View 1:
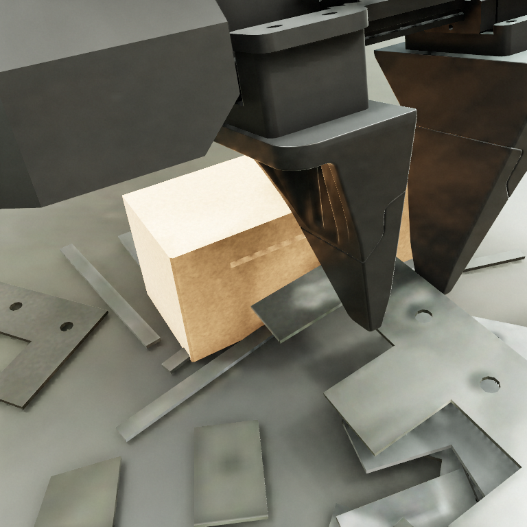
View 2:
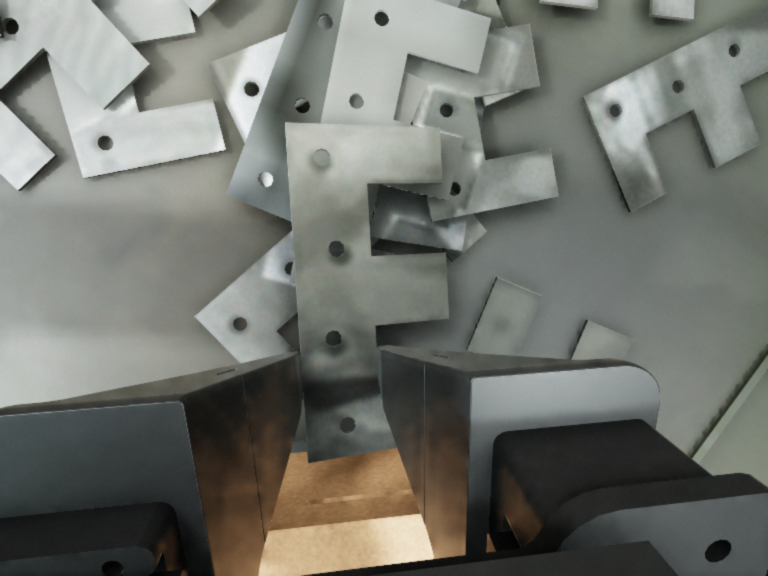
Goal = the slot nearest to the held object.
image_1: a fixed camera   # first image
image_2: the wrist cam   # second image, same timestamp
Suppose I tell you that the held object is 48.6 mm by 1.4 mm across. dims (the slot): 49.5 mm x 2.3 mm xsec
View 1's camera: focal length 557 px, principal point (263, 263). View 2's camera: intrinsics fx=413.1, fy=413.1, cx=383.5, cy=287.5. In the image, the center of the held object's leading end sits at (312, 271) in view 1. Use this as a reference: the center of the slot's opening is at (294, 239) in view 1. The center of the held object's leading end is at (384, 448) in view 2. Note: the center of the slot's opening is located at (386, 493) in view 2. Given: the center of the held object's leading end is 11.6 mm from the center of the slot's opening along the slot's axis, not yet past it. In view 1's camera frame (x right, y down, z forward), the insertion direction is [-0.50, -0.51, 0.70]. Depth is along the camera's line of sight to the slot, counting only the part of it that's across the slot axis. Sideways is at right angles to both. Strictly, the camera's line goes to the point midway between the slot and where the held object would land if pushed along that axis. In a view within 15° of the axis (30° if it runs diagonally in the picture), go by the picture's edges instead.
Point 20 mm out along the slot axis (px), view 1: (328, 270)
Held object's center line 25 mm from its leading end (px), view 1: (359, 316)
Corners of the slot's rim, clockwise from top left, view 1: (230, 262), (352, 213), (352, 218), (230, 268)
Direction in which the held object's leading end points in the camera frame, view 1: [-0.51, -0.54, 0.67]
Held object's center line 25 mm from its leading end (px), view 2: (380, 372)
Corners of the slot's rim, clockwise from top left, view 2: (306, 500), (463, 483), (465, 487), (305, 504)
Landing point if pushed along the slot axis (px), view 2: (386, 483)
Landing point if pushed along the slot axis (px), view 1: (293, 253)
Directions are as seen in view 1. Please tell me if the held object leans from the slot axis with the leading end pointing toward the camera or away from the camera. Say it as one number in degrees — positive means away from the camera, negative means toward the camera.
-2
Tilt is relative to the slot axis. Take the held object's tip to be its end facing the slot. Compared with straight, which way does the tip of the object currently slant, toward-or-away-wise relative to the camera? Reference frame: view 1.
Toward the camera
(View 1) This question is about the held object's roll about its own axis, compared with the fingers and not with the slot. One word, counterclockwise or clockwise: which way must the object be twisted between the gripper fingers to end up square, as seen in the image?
clockwise
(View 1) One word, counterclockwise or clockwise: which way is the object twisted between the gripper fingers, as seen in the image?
counterclockwise
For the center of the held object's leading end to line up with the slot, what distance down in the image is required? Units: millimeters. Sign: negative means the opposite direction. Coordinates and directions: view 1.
-4
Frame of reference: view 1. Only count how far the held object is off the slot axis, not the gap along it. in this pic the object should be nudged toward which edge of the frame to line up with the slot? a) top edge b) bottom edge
a
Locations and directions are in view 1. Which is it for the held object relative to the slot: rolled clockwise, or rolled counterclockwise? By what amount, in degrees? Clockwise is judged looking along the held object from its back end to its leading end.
9° counterclockwise
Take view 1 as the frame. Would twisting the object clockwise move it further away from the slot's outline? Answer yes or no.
No
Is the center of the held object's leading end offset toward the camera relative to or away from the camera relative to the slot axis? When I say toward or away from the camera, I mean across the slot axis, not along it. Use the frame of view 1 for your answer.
Away
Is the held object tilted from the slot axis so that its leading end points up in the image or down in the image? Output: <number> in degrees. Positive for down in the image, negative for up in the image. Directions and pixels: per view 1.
-1
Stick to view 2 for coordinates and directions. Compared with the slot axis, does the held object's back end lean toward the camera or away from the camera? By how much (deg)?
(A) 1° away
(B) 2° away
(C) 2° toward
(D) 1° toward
B
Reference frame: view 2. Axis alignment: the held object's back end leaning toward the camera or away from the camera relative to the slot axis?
Away
